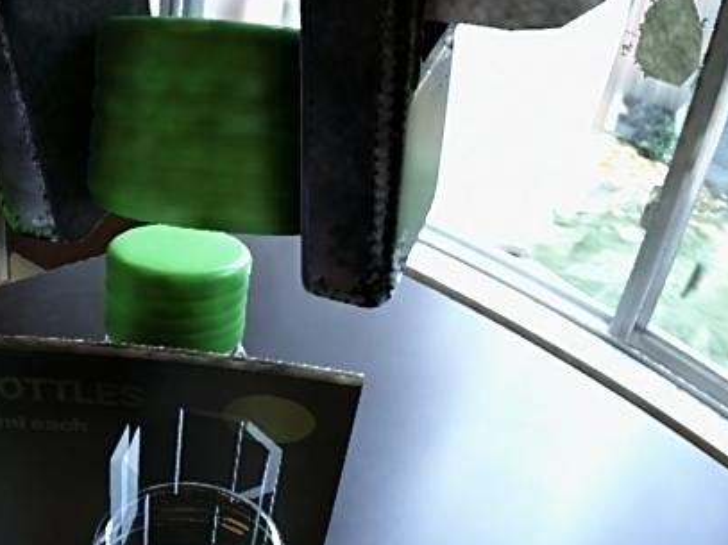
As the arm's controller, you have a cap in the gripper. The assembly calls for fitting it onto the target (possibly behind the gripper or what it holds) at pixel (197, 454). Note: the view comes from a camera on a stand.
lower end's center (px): (221, 203)
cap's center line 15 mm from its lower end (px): (237, 52)
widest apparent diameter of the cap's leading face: 269 px
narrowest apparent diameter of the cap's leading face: 53 px
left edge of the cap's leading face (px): (88, 194)
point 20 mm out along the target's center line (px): (212, 301)

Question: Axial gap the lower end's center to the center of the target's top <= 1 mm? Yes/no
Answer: no
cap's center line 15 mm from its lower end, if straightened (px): (236, 54)
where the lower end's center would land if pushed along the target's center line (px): (197, 452)
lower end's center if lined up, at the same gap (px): (221, 204)

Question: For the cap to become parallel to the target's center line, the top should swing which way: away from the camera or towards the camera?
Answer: towards

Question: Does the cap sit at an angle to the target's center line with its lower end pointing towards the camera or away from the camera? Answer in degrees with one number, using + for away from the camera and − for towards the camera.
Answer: -7

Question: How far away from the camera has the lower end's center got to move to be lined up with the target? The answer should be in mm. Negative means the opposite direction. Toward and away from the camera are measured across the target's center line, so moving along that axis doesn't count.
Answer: 0

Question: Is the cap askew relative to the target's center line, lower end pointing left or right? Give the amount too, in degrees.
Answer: 0°
